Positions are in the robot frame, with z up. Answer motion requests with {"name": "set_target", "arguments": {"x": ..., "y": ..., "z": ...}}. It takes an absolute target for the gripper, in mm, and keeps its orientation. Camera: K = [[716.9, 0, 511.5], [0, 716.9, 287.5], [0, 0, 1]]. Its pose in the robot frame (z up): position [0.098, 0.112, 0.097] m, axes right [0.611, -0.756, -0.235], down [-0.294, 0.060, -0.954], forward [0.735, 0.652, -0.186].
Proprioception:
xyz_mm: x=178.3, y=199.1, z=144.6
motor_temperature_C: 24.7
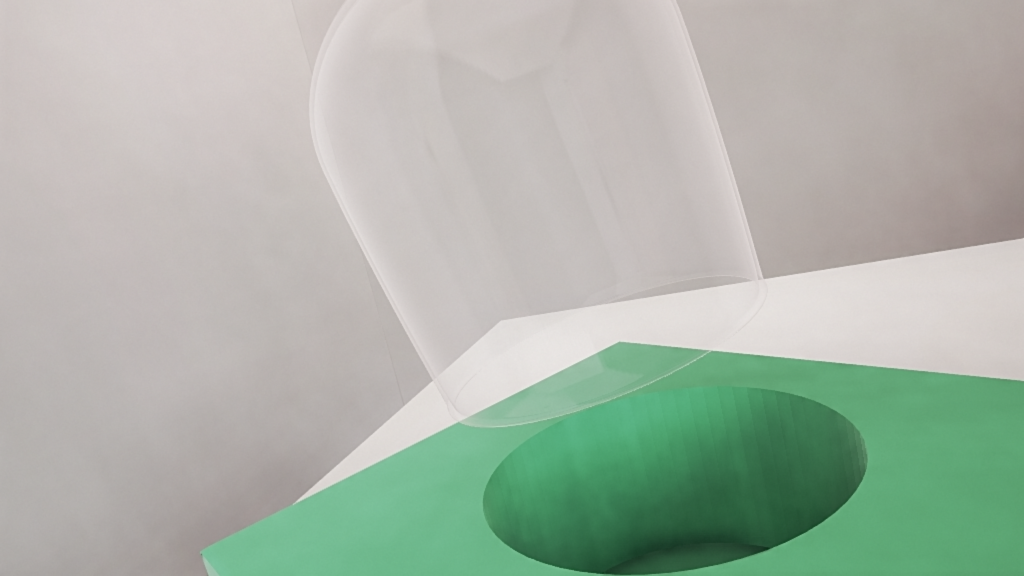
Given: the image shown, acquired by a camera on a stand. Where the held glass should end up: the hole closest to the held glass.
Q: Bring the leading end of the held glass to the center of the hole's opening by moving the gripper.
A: {"name": "set_target", "arguments": {"x": 175.6, "y": 190.7, "z": 126.1}}
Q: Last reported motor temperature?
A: 24.7 C
